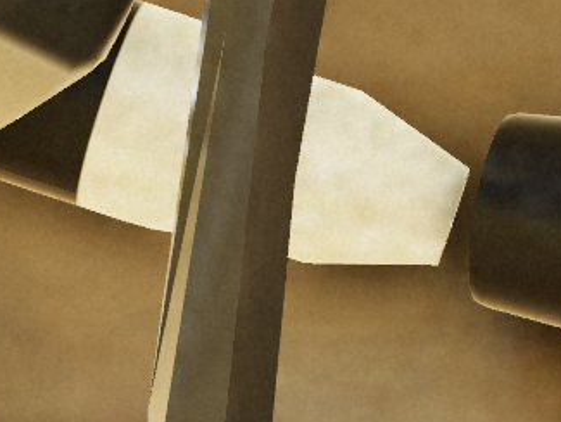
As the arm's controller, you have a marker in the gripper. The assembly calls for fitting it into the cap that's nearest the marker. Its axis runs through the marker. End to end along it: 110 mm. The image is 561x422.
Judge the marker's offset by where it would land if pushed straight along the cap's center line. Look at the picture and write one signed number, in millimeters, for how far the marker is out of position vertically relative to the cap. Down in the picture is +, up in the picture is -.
+1.2 mm
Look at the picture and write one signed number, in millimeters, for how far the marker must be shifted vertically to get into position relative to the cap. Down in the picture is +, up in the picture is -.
-1.2 mm
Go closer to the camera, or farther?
Closer.
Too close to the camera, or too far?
Too far.
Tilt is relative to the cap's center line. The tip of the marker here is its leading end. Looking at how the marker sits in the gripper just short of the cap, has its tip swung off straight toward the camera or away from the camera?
Its tip has swung 11° away from the camera.
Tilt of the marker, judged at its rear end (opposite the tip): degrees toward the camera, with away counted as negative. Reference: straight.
11°
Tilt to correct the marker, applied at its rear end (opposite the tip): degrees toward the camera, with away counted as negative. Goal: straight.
-11°
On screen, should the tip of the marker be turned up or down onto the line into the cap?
up
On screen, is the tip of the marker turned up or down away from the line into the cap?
down
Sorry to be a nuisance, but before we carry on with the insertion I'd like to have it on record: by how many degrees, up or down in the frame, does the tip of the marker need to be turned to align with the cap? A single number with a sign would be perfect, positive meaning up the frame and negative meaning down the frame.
+8°
